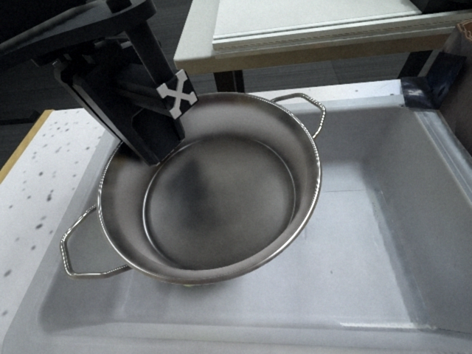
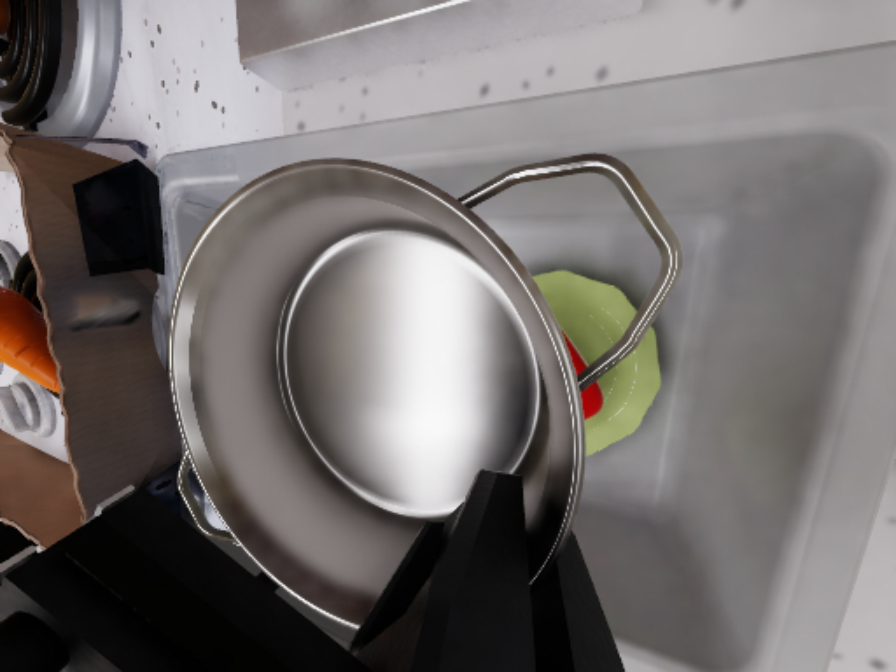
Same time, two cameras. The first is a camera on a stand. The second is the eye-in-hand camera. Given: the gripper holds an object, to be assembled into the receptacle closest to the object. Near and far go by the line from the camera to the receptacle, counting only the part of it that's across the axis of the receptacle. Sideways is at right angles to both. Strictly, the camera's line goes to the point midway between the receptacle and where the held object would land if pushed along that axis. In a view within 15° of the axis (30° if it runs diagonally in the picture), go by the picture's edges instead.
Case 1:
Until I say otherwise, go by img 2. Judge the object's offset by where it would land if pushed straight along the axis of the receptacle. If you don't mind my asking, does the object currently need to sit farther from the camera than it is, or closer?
farther

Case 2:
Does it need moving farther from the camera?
Yes.

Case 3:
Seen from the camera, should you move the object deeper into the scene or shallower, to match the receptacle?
Deeper
